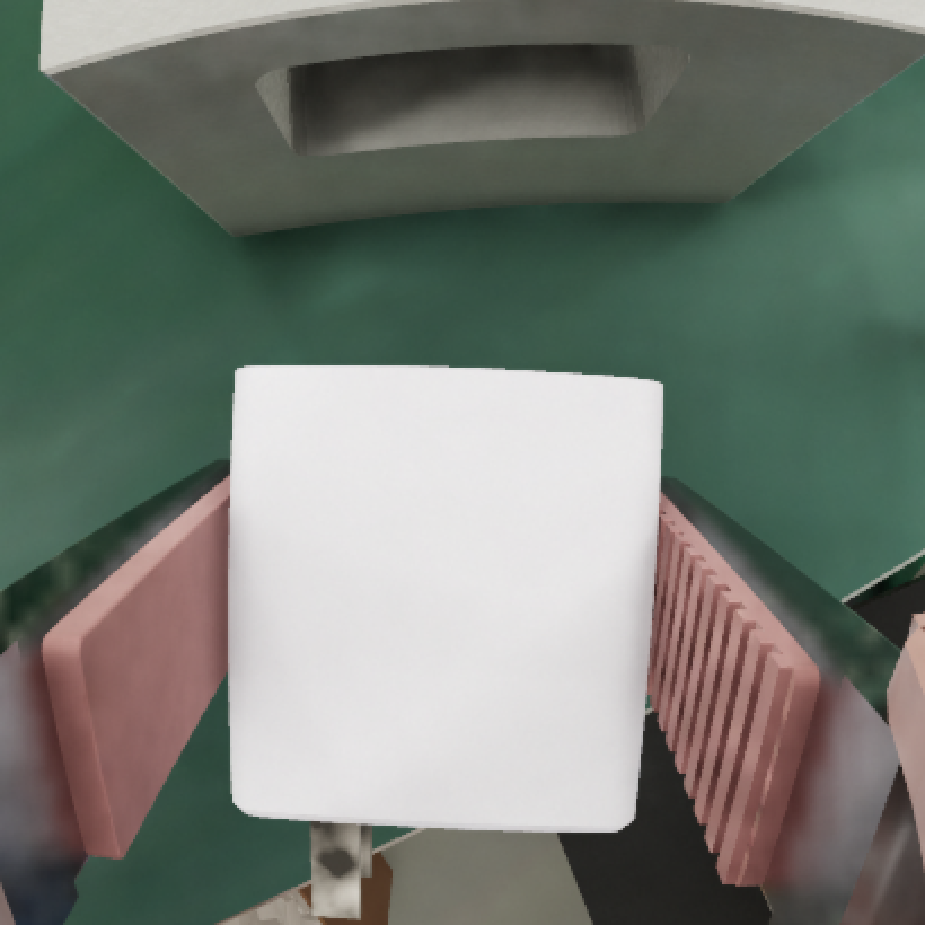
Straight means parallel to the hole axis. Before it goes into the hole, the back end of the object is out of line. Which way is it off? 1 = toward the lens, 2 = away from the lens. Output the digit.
1

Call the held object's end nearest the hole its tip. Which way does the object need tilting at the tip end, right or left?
Left

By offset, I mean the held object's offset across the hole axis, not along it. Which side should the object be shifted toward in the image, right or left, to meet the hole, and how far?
Right, 6.2 mm
